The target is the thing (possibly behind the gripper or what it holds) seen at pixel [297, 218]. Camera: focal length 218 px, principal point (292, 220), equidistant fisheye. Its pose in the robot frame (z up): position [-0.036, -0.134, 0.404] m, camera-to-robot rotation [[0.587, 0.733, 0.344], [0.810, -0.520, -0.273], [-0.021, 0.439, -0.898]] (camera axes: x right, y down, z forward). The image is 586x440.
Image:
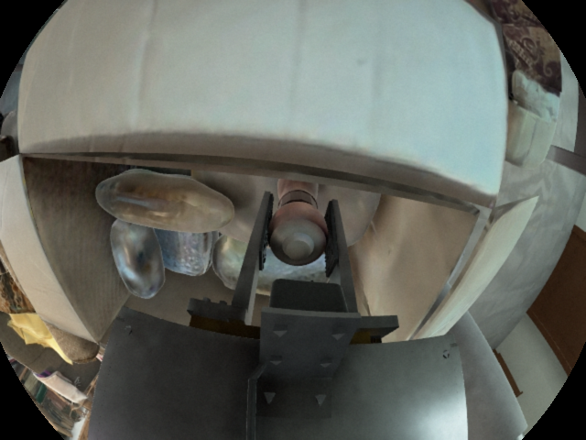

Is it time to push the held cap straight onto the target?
Not yet. Move the held cap 5 mm to the far side. Then push it straight on.
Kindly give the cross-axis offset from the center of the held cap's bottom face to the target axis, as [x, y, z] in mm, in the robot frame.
[4.1, -3.2, 0.0]
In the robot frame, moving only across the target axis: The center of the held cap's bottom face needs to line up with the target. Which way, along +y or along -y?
-y
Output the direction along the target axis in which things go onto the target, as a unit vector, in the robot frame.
[0.00, 0.00, -1.00]
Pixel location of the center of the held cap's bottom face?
(297, 226)
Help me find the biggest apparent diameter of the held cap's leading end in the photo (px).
54 px
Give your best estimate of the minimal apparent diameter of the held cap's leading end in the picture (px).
47 px
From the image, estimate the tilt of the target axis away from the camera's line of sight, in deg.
26°
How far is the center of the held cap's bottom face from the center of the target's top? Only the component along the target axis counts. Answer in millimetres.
24 mm
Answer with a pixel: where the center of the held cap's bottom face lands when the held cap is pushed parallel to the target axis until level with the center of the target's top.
(297, 212)
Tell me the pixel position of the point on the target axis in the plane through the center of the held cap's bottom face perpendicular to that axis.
(297, 232)
